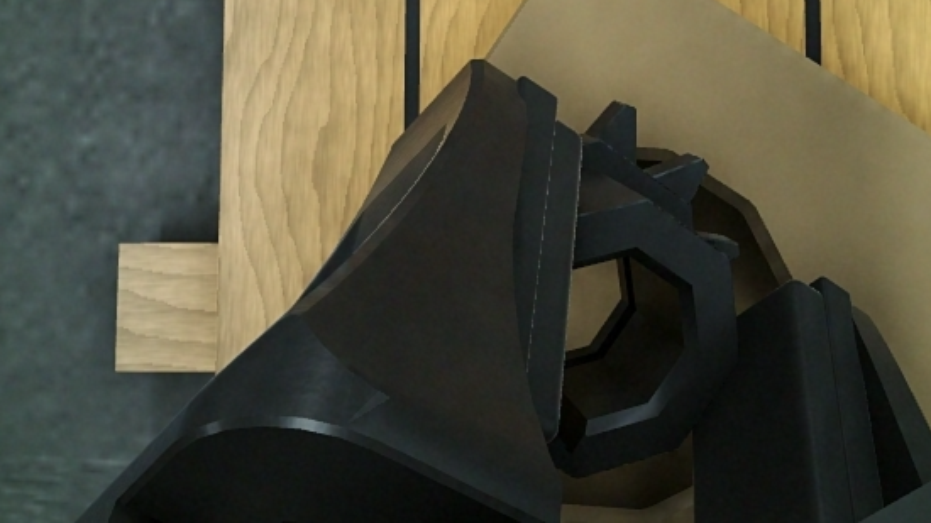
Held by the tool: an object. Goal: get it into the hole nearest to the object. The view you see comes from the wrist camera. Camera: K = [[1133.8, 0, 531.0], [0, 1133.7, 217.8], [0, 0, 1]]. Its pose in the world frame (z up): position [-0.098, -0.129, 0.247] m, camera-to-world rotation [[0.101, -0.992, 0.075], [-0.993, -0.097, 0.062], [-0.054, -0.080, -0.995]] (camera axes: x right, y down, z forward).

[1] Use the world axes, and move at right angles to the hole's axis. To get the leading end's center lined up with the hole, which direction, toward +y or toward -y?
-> -y
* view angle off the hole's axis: 1°
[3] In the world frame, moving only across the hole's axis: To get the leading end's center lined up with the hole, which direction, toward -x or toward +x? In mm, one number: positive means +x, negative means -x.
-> -6.4
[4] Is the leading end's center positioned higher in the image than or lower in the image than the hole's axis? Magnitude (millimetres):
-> higher, 7.4 mm
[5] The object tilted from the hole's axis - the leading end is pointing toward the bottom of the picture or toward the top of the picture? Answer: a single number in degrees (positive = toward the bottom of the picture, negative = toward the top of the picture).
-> -18
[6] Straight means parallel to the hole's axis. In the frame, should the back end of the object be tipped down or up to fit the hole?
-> up
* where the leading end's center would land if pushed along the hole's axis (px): (553, 287)
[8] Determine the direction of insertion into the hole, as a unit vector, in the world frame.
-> [0.00, 0.00, -1.00]
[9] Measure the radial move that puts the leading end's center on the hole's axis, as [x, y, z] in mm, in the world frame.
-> [-6.4, -9.8, 0.0]
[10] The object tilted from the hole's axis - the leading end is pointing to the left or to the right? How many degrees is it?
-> left, 20°
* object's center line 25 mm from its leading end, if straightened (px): (542, 281)
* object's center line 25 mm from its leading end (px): (609, 340)
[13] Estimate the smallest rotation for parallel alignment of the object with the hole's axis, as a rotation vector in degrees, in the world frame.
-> [-22, 16, 0]
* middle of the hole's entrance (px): (608, 332)
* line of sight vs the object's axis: 25°
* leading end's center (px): (549, 285)
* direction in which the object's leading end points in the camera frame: [-0.30, -0.23, 0.93]
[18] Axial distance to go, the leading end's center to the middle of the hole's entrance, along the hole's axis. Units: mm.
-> Can't tell exactly when looking along the axis: about 10 to 30 mm. A look from the side would settle it.
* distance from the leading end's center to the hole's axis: 11.7 mm
